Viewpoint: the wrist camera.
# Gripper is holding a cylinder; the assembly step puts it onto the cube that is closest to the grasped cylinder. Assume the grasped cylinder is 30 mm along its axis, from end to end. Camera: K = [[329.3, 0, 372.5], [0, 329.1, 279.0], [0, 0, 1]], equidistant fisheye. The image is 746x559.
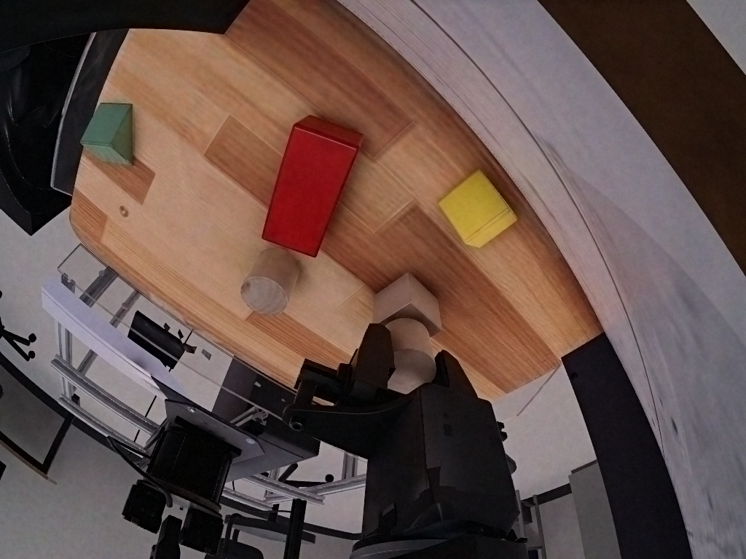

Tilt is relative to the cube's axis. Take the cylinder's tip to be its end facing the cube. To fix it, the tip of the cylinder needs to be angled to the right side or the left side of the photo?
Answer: It needs to be angled to the right side.
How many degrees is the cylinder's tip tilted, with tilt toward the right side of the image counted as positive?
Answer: -2°
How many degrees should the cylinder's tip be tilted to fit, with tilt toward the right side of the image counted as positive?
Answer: 2°
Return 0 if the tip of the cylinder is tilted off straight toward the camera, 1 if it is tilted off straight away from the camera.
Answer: 1
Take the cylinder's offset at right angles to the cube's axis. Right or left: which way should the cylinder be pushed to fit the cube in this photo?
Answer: It should be pushed to the right.
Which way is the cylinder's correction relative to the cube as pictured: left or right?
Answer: Right
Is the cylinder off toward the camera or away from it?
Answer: away
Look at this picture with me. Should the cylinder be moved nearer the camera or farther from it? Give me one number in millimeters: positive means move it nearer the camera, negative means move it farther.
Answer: +1.7 mm
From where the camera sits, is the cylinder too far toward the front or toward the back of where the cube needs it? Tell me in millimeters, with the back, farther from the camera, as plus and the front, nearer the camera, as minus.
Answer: +1.7 mm
